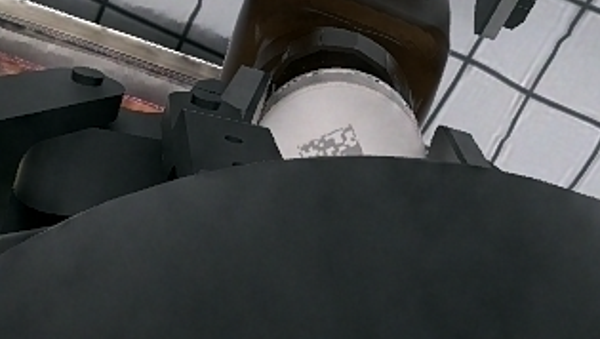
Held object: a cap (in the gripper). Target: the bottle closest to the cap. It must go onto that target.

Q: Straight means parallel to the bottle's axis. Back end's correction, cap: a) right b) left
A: b
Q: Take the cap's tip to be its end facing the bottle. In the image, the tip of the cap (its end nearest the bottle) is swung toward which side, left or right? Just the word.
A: left
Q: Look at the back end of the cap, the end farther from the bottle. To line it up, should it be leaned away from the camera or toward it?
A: Away
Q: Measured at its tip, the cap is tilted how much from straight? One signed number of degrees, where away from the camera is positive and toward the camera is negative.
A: +17°
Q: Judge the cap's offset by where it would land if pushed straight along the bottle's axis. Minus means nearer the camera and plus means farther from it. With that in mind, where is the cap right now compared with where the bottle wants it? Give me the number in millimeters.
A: +2 mm
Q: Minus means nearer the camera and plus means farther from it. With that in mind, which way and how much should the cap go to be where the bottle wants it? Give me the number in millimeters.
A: -2 mm
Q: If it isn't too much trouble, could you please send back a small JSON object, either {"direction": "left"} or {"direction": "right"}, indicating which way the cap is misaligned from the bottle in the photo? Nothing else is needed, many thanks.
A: {"direction": "right"}
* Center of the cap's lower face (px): (335, 155)
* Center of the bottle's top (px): (331, 106)
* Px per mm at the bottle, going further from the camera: 3.7
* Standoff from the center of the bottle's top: 18 mm
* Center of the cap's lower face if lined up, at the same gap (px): (326, 146)
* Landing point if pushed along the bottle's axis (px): (340, 113)
